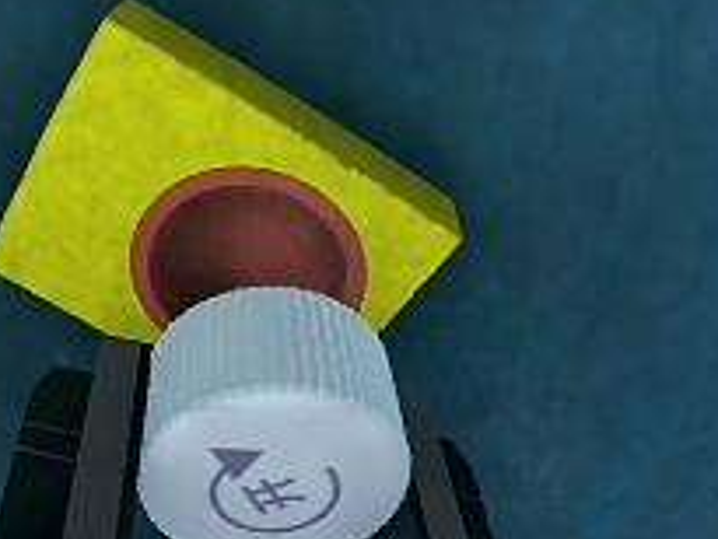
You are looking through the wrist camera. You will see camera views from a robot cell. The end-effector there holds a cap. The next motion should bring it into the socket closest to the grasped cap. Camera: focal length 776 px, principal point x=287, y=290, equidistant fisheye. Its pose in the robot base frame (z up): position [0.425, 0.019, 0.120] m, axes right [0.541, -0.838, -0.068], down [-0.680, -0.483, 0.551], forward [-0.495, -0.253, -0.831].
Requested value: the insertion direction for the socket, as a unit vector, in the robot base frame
[0.00, 0.00, -1.00]
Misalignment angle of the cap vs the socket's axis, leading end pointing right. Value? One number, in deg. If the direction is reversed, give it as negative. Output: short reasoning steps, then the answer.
Leading end at x=267, y=384
10 mm back along its center line: x=271, y=440
If it were straight, that would be at x=260, y=438
The difference has a component of 11.0 px right
At about 8.33 px/mm, that's 11.0 / 8.33 = 1.3 mm
Its tail end leans asin(1.3 / 10) = 7° that way, so its leading end points left
Final answer: -7
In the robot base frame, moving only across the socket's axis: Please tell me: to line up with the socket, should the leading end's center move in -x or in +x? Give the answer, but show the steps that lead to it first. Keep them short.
Move right ≈ -5.7 mm, along [0.40, -0.92, 0.00]
Move away from the camera ≈ 3.1 mm, along [-0.92, -0.40, 0.00]
x: -5.7 × 0.4 + 3.1 × -0.92 = -5.1 mm
Final answer: -x
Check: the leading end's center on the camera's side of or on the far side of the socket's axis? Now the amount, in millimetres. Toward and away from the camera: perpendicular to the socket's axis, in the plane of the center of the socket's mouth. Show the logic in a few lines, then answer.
Leading end at x=267, y=384, socket at x=246, y=275
Gap along the axis ≈ 29.3 mm
Pushed straight in, it lands at x=283, y=266
Its miss has a component of 15.9 px towards the camera
Scale that way ≈ 5.22 px/mm
Offset = 15.9 / 5.22 = 3.0 mm
Final answer: camera's side, 3.0 mm
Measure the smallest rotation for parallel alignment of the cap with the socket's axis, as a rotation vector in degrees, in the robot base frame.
[-7, -3, 0]
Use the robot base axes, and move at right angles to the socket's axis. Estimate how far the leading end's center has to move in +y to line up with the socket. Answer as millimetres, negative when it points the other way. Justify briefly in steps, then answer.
Move right ≈ -5.7 mm, along [0.40, -0.92, 0.00]
Move away from the camera ≈ 3.1 mm, along [-0.92, -0.40, 0.00]
y: -5.7 × -0.92 + 3.1 × -0.4 = 4.0 mm
Final answer: 4.0
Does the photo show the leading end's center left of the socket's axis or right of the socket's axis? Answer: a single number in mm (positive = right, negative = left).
5.7
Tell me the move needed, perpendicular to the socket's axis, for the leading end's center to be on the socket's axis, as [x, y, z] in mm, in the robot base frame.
[-5.1, 4.0, 0.0]
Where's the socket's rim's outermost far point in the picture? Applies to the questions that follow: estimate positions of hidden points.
x=234, y=353
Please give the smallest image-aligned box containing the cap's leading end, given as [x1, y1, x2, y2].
[145, 284, 388, 466]
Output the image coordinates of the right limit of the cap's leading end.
x=385, y=393
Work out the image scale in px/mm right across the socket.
6.1
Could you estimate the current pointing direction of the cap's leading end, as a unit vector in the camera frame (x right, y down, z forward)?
[-0.06, -0.57, 0.82]
